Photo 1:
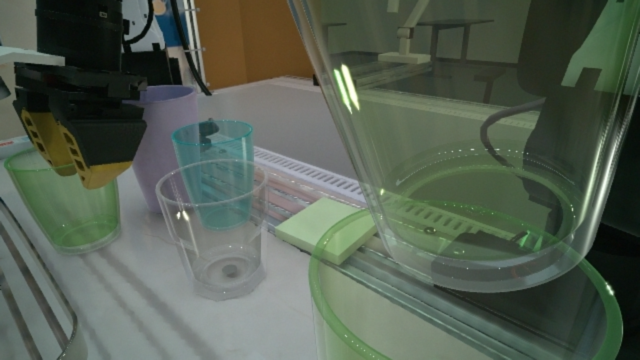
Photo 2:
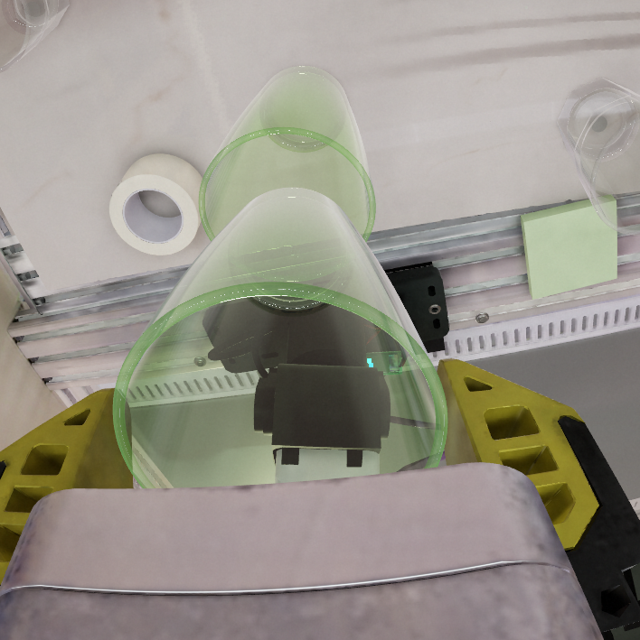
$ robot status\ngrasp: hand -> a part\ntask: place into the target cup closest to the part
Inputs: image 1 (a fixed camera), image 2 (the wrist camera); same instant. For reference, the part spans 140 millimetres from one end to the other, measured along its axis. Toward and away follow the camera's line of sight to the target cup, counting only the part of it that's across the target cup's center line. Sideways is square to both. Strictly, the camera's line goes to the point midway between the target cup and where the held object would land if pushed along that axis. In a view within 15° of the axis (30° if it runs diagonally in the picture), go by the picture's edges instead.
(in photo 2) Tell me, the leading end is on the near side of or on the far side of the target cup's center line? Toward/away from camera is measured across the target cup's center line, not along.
Far side

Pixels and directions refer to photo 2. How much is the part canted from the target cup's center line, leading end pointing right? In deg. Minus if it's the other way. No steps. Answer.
-1

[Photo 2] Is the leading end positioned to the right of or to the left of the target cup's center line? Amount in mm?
Right, 5.3 mm

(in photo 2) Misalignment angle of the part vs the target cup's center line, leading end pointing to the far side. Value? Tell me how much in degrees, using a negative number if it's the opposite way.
15

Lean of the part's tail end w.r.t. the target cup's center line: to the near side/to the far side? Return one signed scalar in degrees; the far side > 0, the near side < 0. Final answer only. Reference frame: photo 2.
-15
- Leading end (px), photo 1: (476, 217)
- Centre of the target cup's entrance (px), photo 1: (449, 265)
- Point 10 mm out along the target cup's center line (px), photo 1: (453, 236)
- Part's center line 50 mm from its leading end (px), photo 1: (463, 59)
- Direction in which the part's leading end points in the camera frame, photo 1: [0.27, 0.83, 0.50]
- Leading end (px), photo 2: (292, 249)
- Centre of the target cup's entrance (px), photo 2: (286, 211)
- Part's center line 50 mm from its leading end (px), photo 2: (289, 293)
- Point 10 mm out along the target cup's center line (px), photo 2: (284, 223)
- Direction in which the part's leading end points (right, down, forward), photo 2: [-0.06, -0.38, 0.92]
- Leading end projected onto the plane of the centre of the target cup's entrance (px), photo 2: (293, 238)
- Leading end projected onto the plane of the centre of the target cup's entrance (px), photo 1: (472, 243)

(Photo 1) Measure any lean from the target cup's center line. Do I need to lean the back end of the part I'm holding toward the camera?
No.

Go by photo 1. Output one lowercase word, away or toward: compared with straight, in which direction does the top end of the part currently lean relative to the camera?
toward
